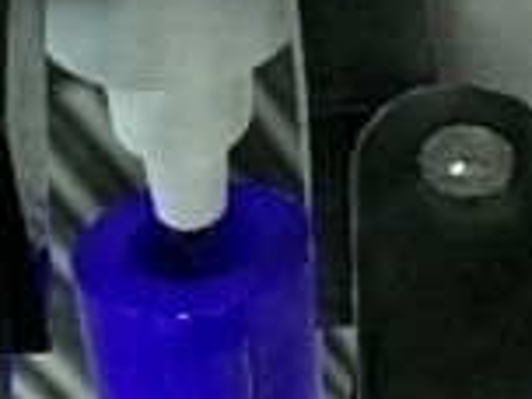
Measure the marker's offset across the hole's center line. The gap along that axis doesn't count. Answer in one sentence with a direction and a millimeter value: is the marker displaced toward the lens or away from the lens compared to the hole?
It is displaced 4 mm toward the lens.
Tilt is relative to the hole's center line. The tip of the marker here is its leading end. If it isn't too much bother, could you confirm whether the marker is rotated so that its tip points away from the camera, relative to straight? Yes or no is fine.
Yes
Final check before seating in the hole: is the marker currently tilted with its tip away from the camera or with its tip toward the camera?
It is tilted with its tip 13° away from the camera.
